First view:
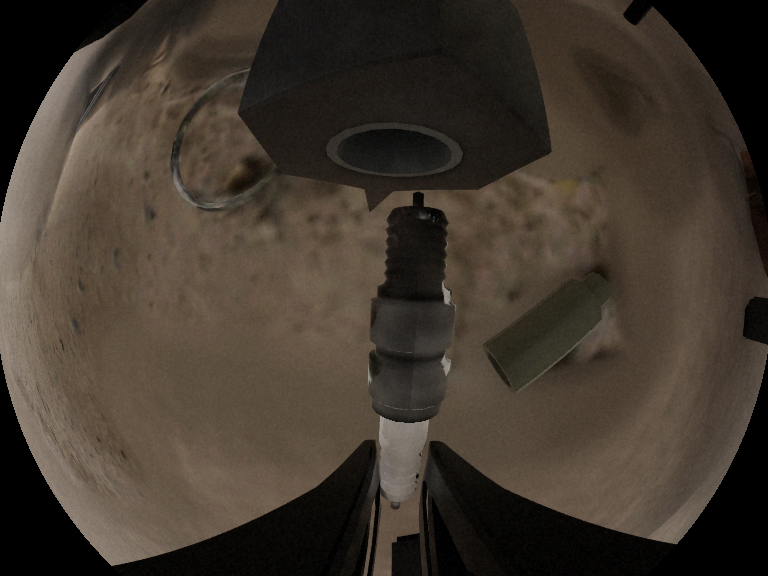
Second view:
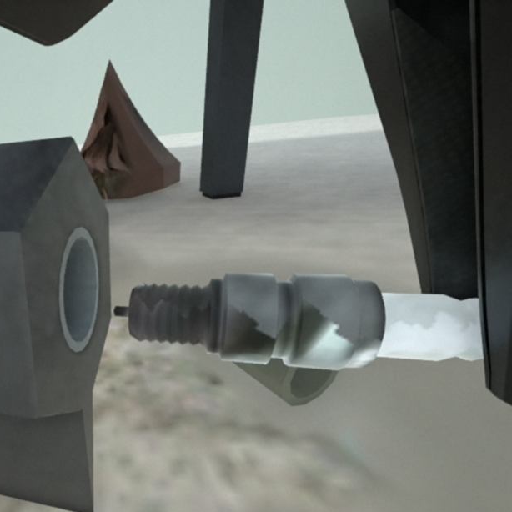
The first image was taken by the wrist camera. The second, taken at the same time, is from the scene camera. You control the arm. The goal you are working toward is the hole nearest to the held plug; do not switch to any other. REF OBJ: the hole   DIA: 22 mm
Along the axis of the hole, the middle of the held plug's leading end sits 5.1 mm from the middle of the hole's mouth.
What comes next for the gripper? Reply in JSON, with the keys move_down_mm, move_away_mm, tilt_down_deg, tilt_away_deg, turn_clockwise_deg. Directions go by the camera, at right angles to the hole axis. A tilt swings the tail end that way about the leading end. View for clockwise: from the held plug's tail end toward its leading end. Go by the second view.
{"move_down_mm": -4.2, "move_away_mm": -8.2, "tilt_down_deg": 0, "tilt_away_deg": 0, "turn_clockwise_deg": 0}
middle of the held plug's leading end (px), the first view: [418, 191]
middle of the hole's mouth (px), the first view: [394, 155]
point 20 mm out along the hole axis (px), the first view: [389, 257]
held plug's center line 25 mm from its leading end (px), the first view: [413, 306]
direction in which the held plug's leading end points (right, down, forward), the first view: [0.05, -0.99, -0.10]
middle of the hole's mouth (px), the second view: [82, 290]
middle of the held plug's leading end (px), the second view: [113, 310]
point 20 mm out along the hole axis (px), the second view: [179, 293]
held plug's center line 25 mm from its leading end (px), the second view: [229, 317]
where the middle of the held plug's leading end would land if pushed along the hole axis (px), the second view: [92, 309]
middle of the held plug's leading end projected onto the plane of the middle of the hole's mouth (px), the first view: [419, 169]
